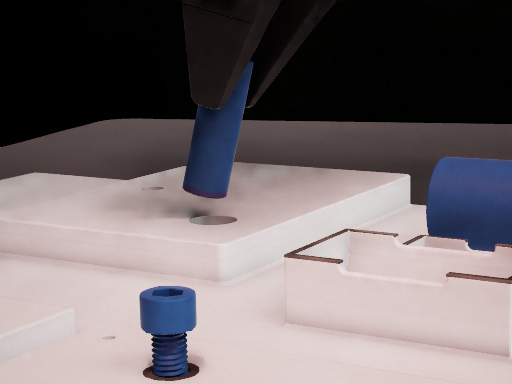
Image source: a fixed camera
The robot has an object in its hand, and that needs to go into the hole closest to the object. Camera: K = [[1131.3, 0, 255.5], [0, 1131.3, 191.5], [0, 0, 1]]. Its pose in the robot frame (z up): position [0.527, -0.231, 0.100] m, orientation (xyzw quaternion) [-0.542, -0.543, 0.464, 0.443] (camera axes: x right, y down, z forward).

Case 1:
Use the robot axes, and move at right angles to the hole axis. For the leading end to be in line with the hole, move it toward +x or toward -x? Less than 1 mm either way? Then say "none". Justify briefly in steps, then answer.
Move to the right ≈ 2.8 mm, along [-0.07, 1.00, 0.00]
Move away from the viewer ≈ -4.8 mm, along [-1.00, -0.07, 0.00]
x: 2.8 × -0.07 + -4.8 × -1.0 = 4.6 mm
Final answer: +x
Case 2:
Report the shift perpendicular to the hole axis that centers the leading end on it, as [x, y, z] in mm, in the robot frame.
[4.6, 3.2, 0.0]
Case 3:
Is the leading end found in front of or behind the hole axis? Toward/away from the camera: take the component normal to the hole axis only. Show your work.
Leading end at (204, 192), hole at (213, 219)
Gap along the axis ≈ 9.1 mm
Pushed straight in, it lands at (205, 217)
Its miss has a component of 2.7 px away from the viewer
Scale that way ≈ 0.56 px/mm
Offset = 2.7 / 0.56 = 4.8 mm
Final answer: behind
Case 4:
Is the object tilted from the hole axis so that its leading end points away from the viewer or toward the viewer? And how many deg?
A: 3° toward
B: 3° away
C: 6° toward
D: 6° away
B
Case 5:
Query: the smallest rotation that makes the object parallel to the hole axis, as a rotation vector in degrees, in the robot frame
[13, -2, 0]
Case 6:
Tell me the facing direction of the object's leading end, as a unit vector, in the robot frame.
[-0.03, -0.22, -0.97]
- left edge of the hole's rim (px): (189, 220)
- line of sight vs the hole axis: 78°
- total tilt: 13°
